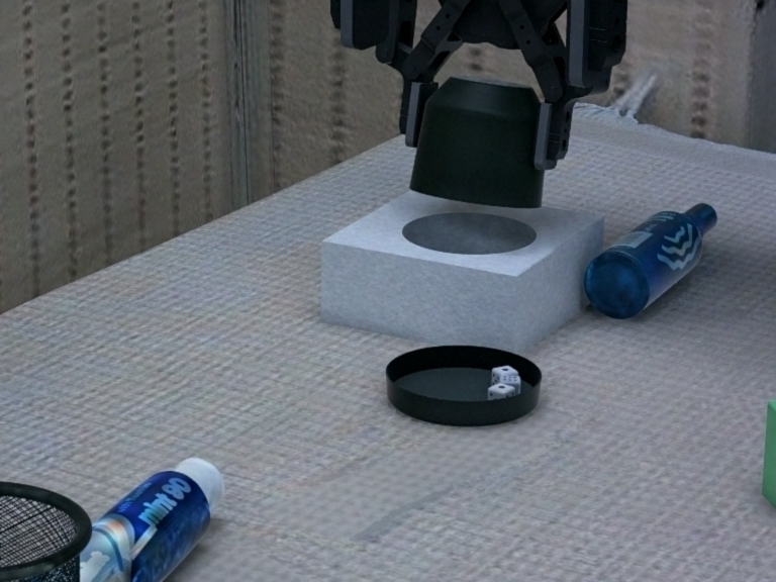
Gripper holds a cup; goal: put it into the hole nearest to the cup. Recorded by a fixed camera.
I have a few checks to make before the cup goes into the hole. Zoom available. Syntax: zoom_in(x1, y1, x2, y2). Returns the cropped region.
zoom_in(300, 0, 590, 290)
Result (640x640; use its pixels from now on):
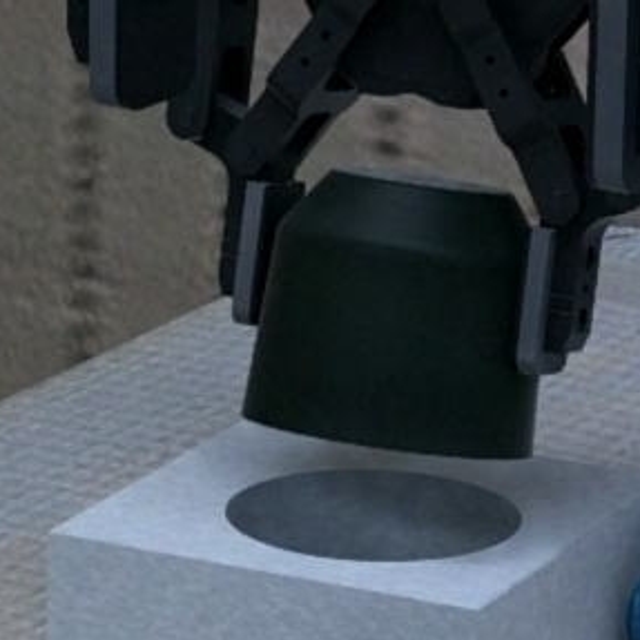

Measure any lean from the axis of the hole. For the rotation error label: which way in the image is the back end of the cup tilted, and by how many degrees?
Right, 6.2°

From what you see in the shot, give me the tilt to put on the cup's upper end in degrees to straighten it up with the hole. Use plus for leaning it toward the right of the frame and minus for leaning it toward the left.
-6.2°

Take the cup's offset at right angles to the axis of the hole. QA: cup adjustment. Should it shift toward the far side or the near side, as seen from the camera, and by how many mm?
Far side, 5.9 mm

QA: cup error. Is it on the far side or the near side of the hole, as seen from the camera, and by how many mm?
Near side, 5.9 mm

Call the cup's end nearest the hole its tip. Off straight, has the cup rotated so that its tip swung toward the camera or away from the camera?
Toward the camera

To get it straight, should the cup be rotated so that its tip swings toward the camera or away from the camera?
Away from the camera
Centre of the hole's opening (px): (373, 514)
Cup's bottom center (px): (386, 434)
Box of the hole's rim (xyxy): [225, 469, 521, 562]
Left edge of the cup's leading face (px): (240, 414)
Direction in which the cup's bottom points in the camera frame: [-0.14, 0.98, 0.14]
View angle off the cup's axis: 84.1 degrees
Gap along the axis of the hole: 0.0237 m
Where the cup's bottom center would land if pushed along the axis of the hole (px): (383, 522)
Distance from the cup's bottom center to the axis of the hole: 0.0065 m
